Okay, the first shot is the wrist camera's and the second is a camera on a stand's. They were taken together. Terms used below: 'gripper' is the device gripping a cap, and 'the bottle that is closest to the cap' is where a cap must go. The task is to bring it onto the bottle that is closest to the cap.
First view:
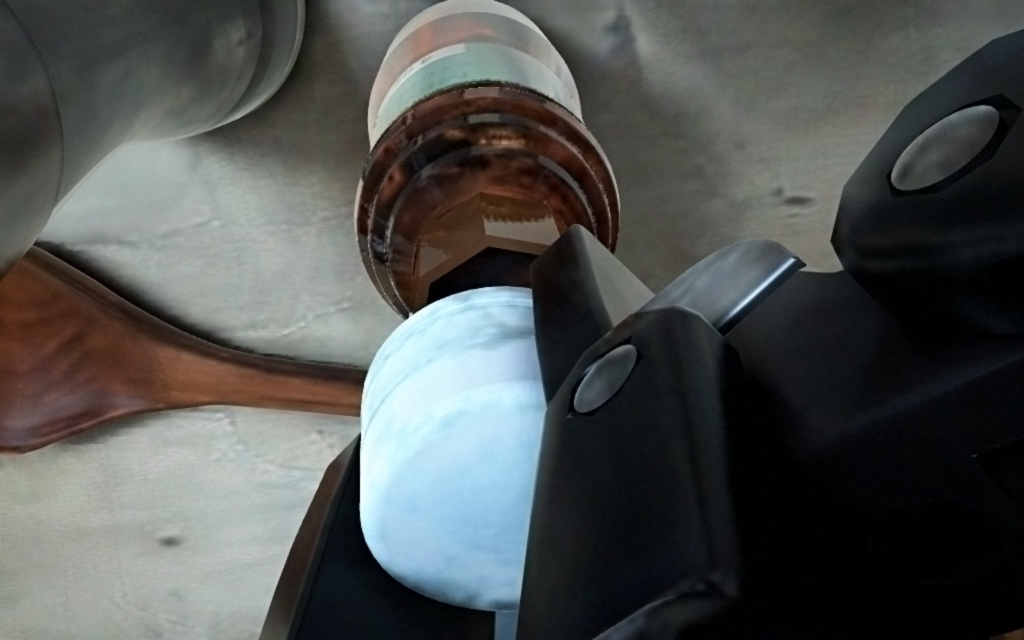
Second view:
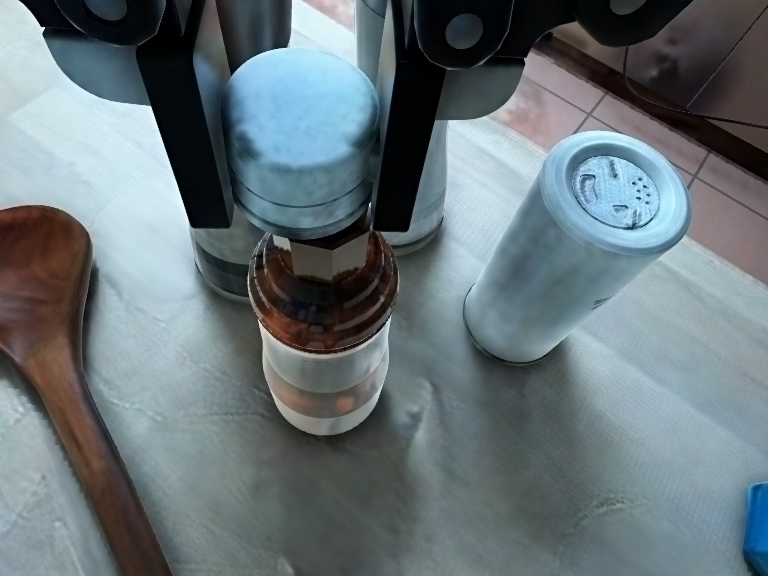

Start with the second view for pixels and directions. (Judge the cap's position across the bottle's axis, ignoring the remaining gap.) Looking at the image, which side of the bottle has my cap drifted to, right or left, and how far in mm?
Left, 3.9 mm
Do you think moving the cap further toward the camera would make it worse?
Yes
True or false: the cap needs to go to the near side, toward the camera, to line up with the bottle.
False
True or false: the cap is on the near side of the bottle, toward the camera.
True
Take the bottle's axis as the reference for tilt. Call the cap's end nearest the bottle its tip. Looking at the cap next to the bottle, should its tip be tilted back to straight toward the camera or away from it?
Its tip should be tilted back toward the camera.
